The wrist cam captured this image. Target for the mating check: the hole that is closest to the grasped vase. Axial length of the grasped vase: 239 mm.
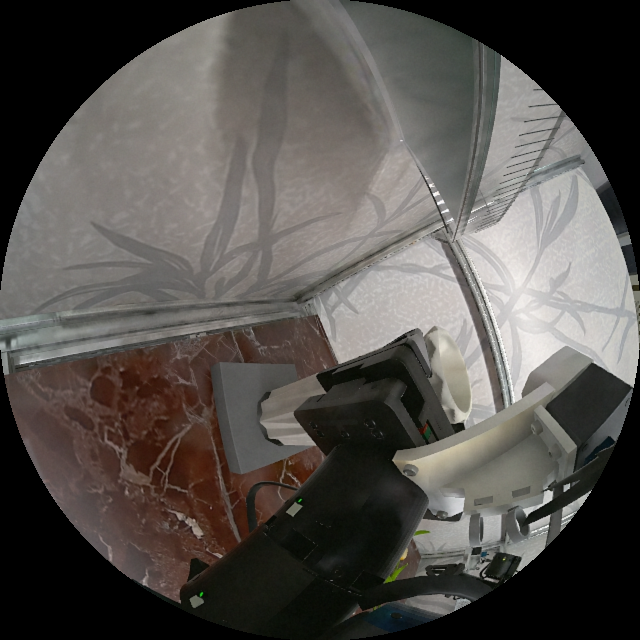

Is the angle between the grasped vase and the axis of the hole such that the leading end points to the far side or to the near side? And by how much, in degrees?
15 degrees to the far side

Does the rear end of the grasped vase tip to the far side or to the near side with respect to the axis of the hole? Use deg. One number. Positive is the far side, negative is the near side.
-15

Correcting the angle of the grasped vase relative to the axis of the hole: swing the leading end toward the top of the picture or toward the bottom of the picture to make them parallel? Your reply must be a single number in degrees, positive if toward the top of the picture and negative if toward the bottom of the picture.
0

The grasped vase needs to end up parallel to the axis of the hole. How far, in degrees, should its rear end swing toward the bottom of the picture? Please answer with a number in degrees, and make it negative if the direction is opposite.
0

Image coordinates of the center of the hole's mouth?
(280, 417)

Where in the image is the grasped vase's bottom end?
(284, 416)

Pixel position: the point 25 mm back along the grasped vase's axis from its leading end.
(294, 414)

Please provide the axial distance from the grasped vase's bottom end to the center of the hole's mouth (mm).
14.4

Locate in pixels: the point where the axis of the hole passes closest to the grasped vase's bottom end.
(286, 416)

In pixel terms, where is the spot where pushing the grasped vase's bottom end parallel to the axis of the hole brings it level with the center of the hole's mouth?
(278, 417)
